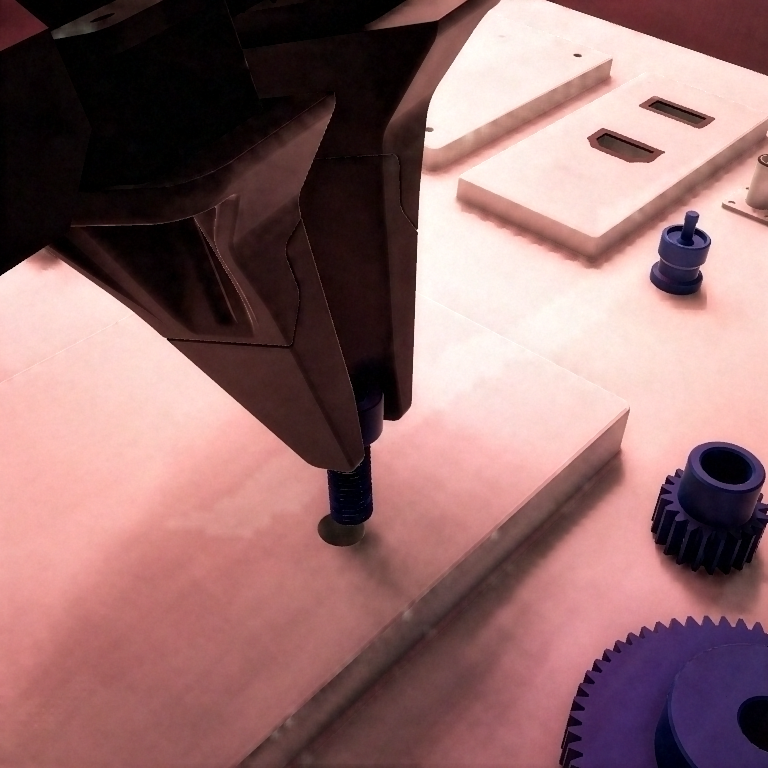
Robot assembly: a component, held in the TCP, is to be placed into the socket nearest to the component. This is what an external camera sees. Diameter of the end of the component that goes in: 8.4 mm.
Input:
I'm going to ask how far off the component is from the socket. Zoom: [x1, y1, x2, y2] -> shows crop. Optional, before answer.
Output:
[290, 440, 410, 560]
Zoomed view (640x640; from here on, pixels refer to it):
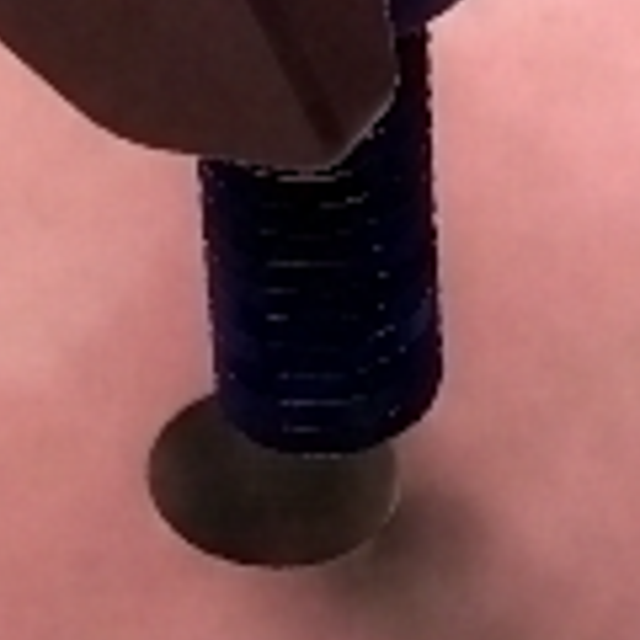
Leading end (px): (329, 387)
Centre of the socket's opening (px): (273, 472)
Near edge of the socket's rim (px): (267, 564)
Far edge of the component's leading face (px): (334, 310)
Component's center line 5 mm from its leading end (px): (326, 283)
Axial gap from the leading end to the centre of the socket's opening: 3 mm
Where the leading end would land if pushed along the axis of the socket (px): (325, 444)
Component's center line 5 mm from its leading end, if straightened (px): (335, 288)

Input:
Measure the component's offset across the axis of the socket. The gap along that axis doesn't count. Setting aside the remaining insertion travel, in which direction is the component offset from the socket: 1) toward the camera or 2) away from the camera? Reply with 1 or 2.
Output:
2

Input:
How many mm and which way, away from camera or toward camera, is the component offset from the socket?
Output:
2 mm away from the camera.

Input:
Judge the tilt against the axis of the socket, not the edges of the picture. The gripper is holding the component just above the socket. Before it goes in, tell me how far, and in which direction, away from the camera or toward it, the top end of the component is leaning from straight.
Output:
3.1 degrees, away from the camera

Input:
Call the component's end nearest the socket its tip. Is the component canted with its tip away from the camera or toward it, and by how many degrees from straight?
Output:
Tip toward the camera, 3.1°

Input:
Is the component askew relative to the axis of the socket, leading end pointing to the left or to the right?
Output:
Right

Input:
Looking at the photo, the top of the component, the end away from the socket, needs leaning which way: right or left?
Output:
right
